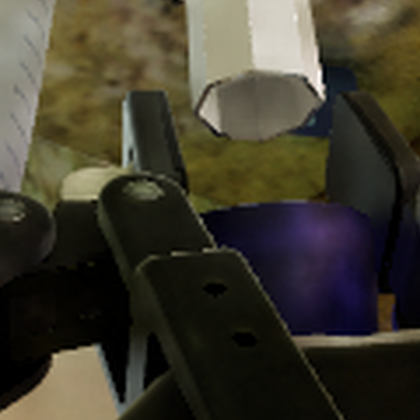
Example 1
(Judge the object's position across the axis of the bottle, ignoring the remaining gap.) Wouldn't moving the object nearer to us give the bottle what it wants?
Yes
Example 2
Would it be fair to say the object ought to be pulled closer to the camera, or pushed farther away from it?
pulled
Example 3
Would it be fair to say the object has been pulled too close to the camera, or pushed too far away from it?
pushed
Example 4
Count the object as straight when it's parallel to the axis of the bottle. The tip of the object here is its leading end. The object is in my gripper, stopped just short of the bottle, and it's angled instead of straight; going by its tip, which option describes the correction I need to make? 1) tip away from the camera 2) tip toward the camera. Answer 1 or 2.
1
